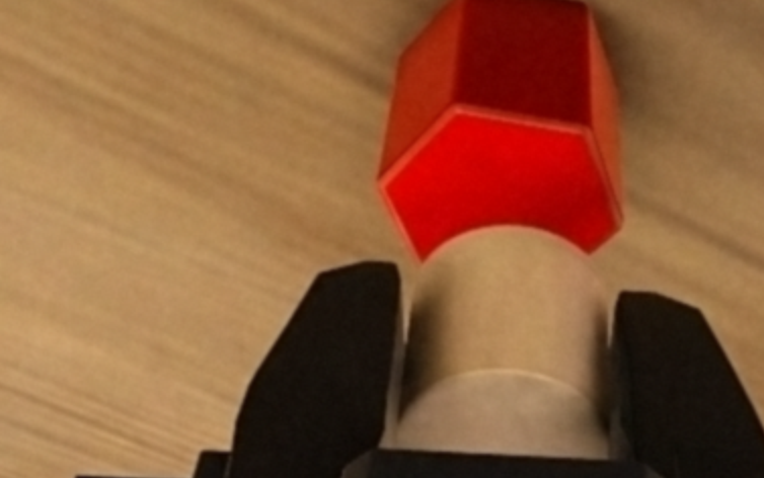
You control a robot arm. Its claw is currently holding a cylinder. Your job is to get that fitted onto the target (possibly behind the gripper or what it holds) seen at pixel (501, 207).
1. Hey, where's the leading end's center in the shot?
(510, 297)
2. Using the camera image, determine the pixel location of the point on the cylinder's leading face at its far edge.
(505, 364)
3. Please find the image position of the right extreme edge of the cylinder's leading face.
(606, 303)
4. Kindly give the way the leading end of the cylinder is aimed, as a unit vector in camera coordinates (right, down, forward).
[0.03, -0.71, 0.70]
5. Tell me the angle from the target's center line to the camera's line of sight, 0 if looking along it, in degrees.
39°
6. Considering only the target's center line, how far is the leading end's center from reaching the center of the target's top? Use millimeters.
26.8 mm
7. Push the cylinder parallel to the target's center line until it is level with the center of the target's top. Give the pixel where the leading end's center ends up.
(516, 184)
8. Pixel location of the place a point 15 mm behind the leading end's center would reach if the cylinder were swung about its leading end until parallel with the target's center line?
(505, 371)
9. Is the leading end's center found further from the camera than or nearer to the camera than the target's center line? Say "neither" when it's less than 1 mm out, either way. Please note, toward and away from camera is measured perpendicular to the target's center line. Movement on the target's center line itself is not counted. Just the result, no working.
Nearer
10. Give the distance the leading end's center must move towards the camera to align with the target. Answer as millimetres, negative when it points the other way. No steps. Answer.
-5.1
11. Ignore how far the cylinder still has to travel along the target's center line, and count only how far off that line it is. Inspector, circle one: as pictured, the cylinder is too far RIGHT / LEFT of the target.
Right
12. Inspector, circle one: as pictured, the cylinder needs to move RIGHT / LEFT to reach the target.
Left
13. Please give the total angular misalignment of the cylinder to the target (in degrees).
1°
